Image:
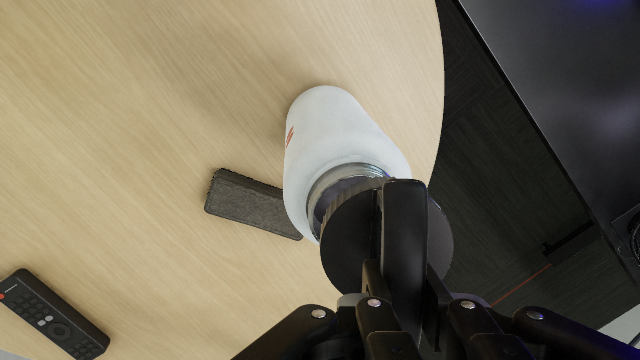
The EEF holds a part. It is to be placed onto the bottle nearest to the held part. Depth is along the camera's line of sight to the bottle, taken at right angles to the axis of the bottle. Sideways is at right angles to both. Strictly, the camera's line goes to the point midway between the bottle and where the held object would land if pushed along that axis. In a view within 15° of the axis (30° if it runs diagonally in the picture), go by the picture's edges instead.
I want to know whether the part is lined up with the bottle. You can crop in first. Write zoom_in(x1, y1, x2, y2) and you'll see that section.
zoom_in(260, 100, 520, 360)
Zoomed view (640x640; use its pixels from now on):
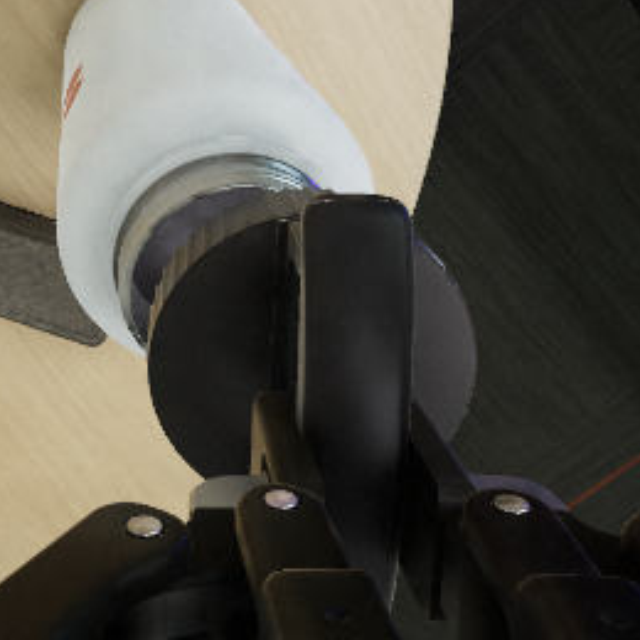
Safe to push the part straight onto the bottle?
Not yet. Swing the part's back end 2° right and 8° farther from the camera, pivoting on its leading end. Shift the part 9.5 mm left and 4.8 mm closer to the camera. Then push it straight on.
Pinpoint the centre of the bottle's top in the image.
[239, 291]
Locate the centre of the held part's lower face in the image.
[297, 329]
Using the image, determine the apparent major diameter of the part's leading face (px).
298 px
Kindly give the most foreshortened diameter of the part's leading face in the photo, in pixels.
272 px
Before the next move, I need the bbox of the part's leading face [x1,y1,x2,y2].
[150, 186, 446, 459]
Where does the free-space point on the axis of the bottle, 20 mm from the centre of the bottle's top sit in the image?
[254, 334]
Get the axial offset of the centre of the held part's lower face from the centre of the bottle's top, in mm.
16.9 mm
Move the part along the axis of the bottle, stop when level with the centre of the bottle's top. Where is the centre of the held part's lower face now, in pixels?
[282, 293]
